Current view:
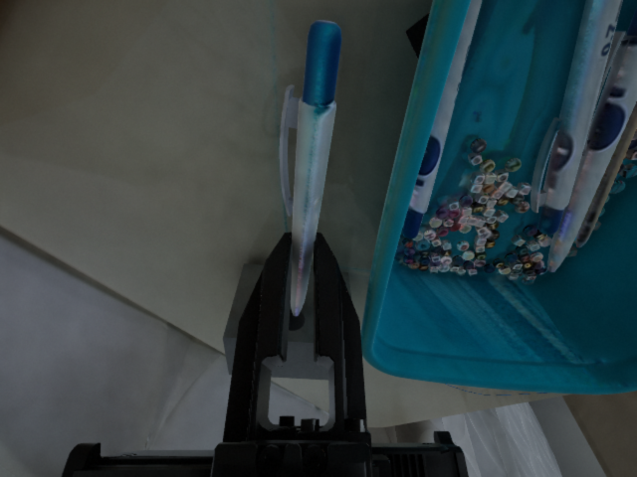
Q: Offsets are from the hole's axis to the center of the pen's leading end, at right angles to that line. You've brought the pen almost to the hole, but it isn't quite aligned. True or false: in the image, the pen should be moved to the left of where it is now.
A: True

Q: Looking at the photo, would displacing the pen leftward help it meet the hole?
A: Yes

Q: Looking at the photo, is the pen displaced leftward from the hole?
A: No

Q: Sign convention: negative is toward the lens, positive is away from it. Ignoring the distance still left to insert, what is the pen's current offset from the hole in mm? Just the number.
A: 2.7

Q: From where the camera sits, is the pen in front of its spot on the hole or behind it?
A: behind

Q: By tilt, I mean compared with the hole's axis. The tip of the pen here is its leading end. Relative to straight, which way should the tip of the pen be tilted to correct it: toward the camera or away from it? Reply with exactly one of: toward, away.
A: toward

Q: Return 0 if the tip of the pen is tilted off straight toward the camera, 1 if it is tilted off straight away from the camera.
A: 1
